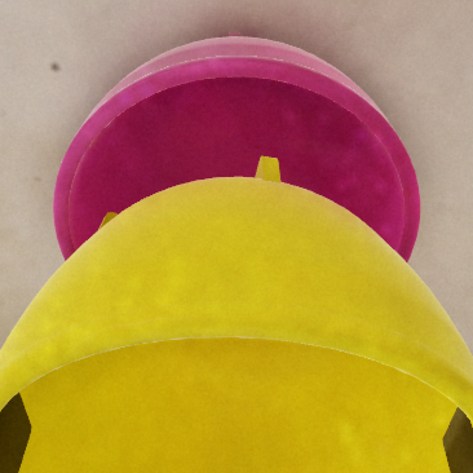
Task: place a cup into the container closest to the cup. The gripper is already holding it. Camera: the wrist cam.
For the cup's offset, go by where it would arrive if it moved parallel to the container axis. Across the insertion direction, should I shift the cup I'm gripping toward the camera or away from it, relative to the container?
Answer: I should shift it toward the camera.

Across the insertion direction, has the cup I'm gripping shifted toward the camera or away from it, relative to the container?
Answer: It has shifted away from the camera.

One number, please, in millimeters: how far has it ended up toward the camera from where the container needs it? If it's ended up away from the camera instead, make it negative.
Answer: -2.9 mm

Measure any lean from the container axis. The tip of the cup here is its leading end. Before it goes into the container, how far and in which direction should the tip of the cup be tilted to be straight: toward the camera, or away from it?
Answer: 5° away from the camera

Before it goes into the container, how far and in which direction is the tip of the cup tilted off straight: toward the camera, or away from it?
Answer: 5° toward the camera
